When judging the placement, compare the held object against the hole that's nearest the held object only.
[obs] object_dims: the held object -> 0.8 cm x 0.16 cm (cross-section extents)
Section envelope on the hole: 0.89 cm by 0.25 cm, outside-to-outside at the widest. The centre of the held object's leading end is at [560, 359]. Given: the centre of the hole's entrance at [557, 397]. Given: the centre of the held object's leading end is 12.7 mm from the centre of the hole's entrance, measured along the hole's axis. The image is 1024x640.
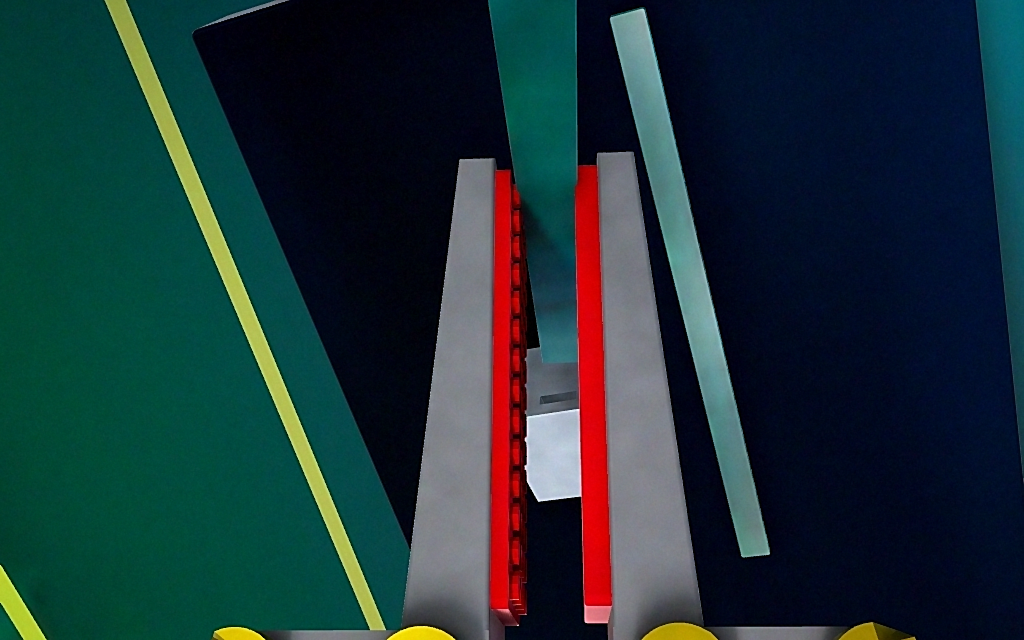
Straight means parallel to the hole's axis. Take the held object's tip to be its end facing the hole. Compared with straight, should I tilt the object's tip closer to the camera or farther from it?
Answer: Closer to the camera.
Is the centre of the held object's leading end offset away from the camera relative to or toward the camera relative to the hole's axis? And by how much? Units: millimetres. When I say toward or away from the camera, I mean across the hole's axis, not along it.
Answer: toward, 1.9 mm
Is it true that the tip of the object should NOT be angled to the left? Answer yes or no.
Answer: yes
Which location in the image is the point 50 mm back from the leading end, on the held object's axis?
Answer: [555, 289]
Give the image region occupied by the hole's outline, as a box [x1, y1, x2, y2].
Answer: [539, 390, 576, 404]
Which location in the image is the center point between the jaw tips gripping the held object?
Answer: [549, 220]
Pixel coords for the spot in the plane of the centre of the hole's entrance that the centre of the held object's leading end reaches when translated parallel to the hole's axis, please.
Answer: [576, 395]
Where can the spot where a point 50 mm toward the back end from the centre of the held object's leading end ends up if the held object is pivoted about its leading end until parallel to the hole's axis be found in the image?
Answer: [481, 186]
